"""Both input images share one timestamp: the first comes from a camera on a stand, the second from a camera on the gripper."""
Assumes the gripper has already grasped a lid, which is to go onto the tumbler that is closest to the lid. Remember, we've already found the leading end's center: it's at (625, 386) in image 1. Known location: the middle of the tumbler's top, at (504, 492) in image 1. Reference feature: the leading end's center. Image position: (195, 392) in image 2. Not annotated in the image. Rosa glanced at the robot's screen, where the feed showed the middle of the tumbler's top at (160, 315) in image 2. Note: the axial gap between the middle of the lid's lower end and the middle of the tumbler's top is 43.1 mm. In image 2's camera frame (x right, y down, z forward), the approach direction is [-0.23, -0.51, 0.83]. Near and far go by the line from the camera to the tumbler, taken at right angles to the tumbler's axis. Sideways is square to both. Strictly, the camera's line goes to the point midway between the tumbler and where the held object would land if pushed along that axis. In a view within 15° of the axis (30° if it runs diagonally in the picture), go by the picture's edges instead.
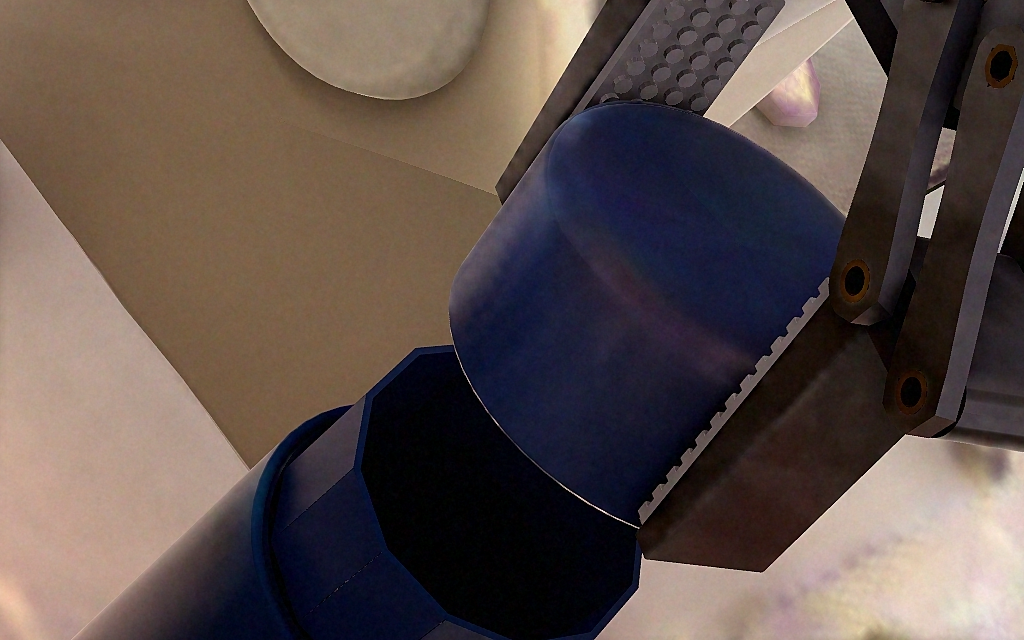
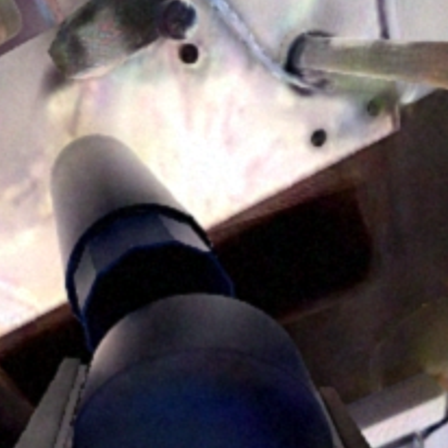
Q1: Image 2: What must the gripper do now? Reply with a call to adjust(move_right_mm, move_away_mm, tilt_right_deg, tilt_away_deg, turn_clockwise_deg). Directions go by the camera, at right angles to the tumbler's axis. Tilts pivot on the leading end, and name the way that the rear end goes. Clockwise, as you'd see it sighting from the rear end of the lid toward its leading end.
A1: adjust(0.5, -3.5, 12, 9, 0)
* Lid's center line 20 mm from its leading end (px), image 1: (690, 303)
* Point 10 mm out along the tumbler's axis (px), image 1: (534, 467)
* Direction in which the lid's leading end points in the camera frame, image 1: [-0.49, 0.67, 0.56]
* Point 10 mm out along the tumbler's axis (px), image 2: (167, 329)
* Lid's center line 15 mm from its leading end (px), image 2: (197, 422)
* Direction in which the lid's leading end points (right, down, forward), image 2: [0.03, -0.46, 0.89]
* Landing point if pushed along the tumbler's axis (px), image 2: (163, 323)
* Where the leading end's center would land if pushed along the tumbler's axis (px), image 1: (489, 497)
